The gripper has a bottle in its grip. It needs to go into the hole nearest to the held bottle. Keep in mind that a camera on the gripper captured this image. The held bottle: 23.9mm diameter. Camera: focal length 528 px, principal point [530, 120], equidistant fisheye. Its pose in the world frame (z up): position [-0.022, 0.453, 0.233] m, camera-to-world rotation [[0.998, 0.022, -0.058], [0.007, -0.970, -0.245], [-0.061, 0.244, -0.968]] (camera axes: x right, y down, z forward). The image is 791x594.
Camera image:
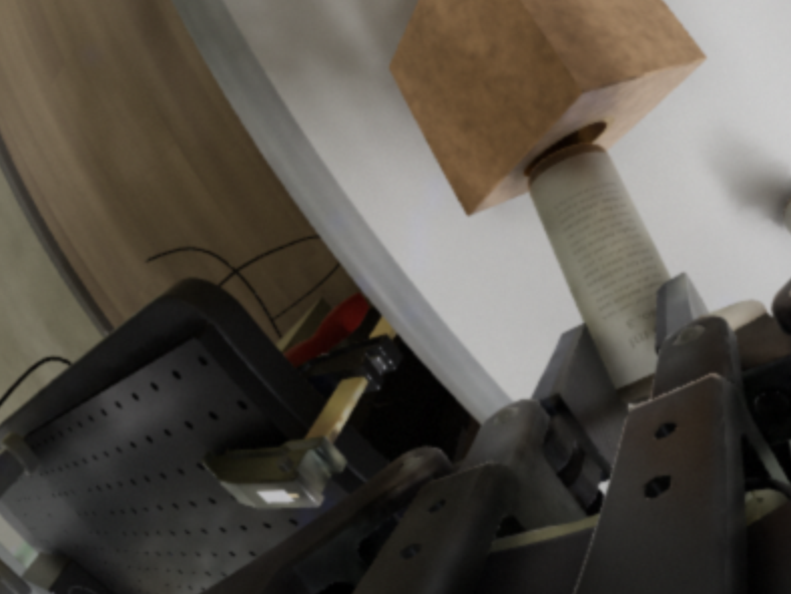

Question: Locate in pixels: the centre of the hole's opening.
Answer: [565, 149]
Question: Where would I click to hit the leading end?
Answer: [565, 166]
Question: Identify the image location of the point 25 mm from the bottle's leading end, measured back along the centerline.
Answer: [603, 247]
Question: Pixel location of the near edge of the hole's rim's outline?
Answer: [560, 139]
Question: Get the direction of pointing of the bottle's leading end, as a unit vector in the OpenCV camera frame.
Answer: [-0.35, -0.78, 0.51]
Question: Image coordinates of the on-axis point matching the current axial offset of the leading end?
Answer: [573, 161]
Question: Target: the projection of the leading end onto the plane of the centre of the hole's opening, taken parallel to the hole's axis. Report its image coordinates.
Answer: [558, 154]
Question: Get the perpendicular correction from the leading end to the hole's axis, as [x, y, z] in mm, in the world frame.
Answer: [2.1, 0.9, -1.1]
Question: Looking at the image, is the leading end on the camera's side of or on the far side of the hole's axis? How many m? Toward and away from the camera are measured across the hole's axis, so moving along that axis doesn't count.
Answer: Can't tell exactly from this view: probably between 0.0030 m to the camera's side and 0.0080 m to the far side. I'd look again from closer, or from another side.
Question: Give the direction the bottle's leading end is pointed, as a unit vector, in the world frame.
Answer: [-0.40, 0.63, -0.67]
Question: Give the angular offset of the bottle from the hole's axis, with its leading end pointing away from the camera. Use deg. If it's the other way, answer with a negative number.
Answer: 14.0
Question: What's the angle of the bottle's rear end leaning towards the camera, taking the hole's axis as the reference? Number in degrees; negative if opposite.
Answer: 14.0
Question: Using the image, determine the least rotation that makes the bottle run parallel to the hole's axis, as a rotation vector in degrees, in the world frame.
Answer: [11, 10, 3]
